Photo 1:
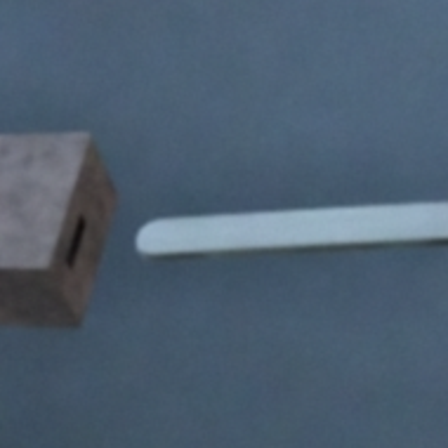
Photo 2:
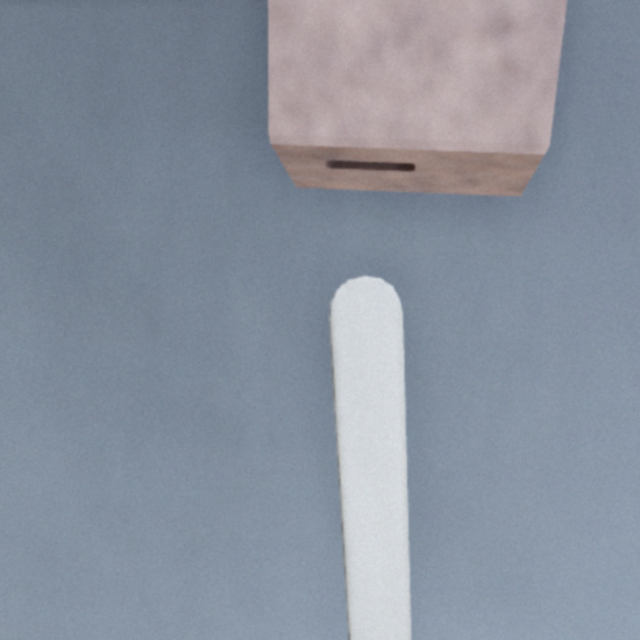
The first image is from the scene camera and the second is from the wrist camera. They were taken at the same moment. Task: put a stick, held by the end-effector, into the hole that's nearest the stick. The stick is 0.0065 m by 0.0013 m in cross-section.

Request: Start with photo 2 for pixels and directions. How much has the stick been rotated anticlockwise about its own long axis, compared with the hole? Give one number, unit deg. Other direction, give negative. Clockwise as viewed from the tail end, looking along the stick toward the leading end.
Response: -11
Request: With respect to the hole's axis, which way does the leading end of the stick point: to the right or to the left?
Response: Left
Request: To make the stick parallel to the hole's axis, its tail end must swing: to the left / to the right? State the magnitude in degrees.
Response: 5° left
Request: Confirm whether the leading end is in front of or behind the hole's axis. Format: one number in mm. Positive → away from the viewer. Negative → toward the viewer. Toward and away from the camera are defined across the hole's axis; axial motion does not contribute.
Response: -0.4
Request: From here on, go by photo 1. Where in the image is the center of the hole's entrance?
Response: [76, 241]
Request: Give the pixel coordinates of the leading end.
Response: [137, 241]
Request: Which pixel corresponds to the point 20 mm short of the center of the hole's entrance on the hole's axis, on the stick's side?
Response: [233, 243]
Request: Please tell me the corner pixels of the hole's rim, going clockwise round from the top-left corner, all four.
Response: [80, 212], [86, 223], [71, 271], [65, 261]
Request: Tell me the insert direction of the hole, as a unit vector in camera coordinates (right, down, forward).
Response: [-0.95, -0.03, 0.32]
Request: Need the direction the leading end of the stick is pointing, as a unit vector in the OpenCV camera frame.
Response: [-0.97, 0.04, 0.26]
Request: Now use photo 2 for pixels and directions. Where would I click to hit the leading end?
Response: [363, 276]
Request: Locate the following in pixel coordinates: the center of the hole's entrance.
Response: [369, 165]
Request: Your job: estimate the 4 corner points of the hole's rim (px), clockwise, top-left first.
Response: [323, 160], [415, 163], [415, 171], [326, 168]
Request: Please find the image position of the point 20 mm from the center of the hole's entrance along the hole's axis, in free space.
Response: [359, 421]
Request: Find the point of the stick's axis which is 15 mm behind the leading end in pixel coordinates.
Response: [371, 456]
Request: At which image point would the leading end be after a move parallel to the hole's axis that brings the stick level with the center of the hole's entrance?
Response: [368, 164]
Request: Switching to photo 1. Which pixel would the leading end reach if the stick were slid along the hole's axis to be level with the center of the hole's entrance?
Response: [74, 240]
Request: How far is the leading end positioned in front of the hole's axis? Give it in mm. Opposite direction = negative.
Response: +0.4
